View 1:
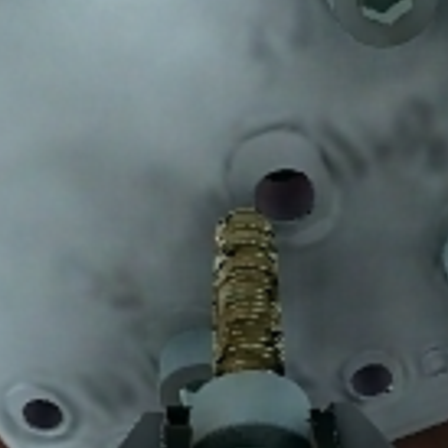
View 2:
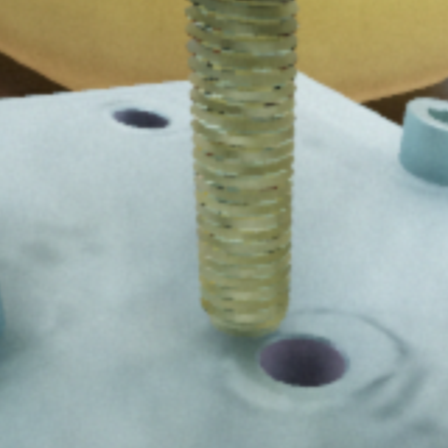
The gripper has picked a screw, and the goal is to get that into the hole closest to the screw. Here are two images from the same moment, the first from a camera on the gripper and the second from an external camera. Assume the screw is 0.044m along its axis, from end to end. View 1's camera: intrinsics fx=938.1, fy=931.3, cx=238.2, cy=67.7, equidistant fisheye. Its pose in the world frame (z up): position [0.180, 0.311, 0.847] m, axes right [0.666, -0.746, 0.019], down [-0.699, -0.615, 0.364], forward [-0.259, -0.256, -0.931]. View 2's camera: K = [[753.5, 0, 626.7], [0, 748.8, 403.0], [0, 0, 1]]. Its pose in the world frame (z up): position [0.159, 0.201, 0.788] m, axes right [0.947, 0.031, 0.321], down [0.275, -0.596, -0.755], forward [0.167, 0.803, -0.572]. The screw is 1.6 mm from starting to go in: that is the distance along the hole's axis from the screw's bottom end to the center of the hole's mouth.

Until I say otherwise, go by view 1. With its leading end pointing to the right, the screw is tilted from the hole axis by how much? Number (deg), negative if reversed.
0.7
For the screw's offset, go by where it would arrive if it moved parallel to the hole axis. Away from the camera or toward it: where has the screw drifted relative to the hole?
Away from it
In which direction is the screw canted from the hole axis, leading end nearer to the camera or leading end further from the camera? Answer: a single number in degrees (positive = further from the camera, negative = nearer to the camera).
-2.0
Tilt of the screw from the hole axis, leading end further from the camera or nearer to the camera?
nearer
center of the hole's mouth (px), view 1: (284, 197)
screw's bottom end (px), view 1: (246, 226)
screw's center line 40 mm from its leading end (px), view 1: (252, 442)
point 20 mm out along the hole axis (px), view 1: (295, 280)
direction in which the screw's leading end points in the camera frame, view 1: [-0.01, -0.40, 0.92]
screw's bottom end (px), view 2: (248, 321)
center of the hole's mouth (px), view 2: (304, 359)
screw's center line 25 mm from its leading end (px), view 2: (245, 69)
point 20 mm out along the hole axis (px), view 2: (321, 176)
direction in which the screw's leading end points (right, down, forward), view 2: [-0.29, 0.75, 0.59]
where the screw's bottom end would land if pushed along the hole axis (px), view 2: (247, 334)
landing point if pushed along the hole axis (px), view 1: (245, 220)
